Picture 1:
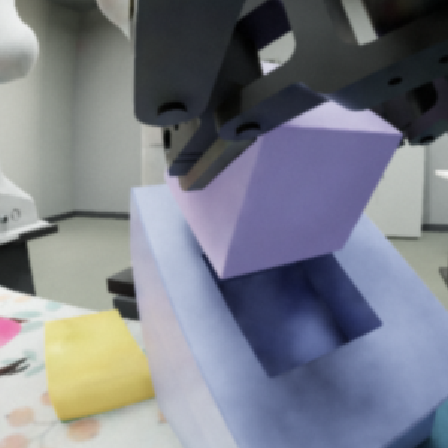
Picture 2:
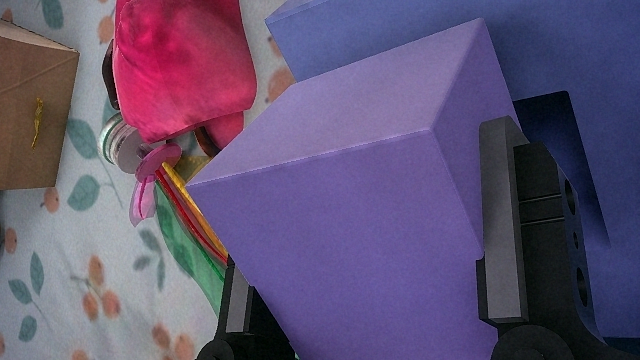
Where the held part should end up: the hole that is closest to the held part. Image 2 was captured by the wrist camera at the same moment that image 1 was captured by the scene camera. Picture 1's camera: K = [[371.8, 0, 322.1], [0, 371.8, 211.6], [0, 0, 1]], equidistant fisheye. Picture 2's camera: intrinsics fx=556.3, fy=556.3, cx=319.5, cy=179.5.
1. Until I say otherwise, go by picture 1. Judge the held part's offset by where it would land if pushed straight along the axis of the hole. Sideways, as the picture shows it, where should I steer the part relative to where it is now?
Further right
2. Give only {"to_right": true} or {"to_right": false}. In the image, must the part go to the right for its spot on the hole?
{"to_right": true}
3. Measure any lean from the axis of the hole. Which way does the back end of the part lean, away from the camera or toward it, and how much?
Away from the camera, 5 degrees.
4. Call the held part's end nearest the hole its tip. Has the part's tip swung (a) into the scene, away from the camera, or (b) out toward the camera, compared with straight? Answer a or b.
b
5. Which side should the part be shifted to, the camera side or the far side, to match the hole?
The camera side, 14.1 mm.
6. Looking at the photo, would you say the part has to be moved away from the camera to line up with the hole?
No
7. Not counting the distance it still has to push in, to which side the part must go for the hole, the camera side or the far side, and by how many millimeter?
To the camera side, 14.1 mm.
